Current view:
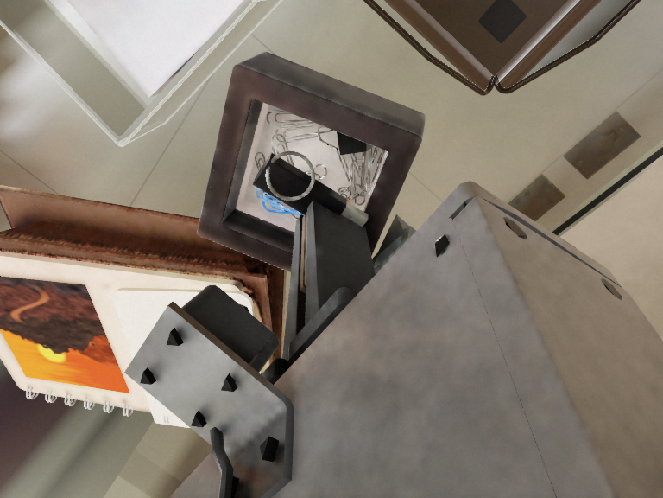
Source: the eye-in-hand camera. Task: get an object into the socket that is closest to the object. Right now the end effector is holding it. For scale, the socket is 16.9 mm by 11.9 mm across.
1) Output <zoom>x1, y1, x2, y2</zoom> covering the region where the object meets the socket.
<zoom>260, 130, 450, 320</zoom>
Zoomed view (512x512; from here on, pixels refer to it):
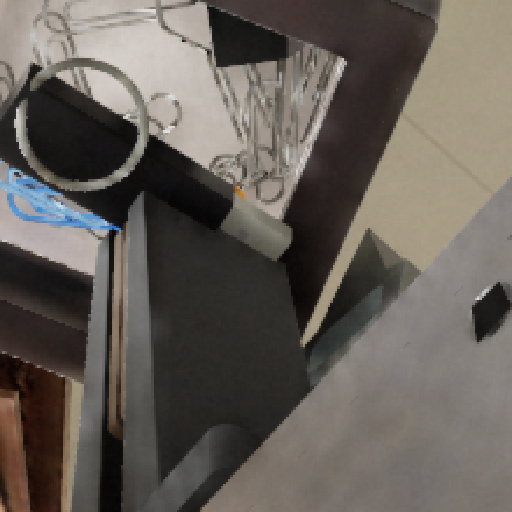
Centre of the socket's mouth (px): [344, 329]
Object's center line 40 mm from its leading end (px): [47, 129]
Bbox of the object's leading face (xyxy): [247, 227, 292, 295]
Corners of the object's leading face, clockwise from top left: [292, 227], [292, 242], [247, 295], [247, 279]
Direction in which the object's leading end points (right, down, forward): [0.83, 0.47, 0.30]
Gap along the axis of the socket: 17.4 mm
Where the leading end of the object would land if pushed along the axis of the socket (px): [351, 332]
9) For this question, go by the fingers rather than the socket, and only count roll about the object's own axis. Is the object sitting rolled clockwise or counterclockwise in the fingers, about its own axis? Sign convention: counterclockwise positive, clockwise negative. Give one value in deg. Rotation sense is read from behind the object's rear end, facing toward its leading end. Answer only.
-1.0
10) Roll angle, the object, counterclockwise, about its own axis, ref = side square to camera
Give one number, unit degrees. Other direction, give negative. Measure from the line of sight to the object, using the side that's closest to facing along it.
-28.2
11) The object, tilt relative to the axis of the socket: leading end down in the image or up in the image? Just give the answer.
Up
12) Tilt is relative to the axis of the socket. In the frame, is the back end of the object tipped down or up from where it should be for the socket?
down
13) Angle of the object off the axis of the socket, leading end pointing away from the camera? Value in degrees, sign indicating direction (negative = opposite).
8.1
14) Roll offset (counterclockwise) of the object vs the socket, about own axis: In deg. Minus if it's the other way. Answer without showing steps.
-0.2
